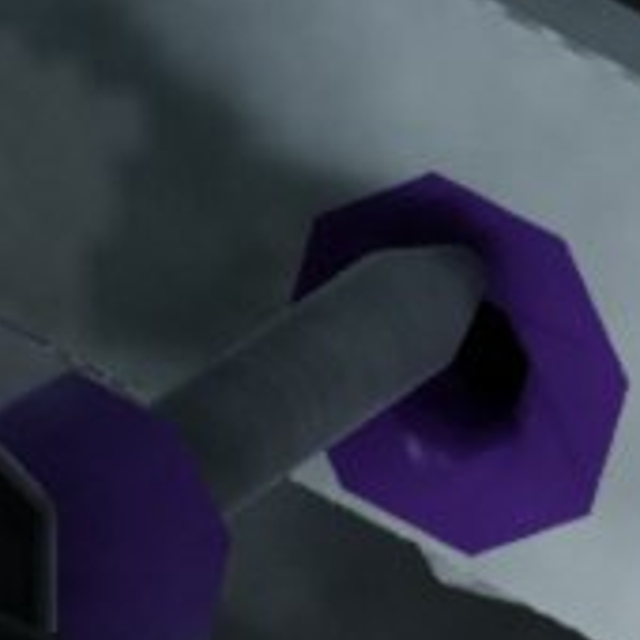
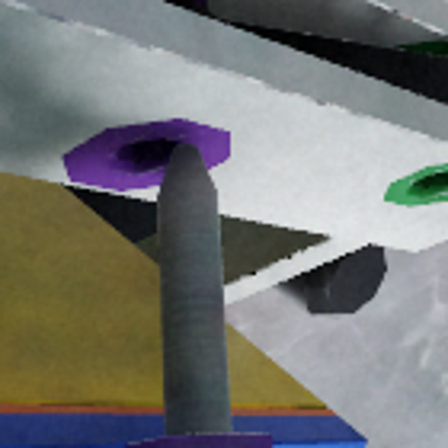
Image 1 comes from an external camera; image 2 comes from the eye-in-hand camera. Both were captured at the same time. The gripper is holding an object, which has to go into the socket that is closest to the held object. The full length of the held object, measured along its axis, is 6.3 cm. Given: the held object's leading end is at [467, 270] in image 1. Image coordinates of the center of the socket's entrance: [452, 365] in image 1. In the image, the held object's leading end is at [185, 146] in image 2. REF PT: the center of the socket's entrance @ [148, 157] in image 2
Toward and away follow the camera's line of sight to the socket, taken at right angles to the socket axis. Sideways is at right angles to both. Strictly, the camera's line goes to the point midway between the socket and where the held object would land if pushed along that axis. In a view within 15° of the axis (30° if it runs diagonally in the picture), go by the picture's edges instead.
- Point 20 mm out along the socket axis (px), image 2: [174, 349]
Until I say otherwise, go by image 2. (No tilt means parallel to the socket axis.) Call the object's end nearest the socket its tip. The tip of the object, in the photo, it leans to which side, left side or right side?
right
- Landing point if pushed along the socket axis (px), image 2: [183, 136]
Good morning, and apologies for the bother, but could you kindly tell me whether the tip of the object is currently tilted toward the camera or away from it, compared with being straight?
Toward
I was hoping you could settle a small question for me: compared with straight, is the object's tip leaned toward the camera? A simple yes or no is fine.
Yes
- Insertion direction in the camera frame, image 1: [0.49, -0.31, 0.81]
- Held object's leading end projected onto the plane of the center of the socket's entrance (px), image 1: [480, 262]
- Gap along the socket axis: 1.1 mm
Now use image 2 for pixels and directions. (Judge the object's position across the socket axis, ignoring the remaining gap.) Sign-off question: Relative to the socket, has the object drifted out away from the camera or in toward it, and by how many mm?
In toward the camera, 3.9 mm
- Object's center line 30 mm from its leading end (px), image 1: [78, 534]
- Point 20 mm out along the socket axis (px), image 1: [222, 510]
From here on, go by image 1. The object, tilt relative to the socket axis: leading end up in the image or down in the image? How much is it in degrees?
Up, 1.6°
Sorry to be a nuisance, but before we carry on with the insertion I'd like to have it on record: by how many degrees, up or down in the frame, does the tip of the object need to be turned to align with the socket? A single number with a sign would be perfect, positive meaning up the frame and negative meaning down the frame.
-1.6°
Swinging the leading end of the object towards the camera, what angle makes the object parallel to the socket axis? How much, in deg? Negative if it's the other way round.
-5.9
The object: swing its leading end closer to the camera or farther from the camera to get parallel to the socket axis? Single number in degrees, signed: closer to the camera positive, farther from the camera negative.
-5.9
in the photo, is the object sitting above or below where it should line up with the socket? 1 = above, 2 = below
1
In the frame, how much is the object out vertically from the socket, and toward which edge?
3.3 mm, toward the top edge
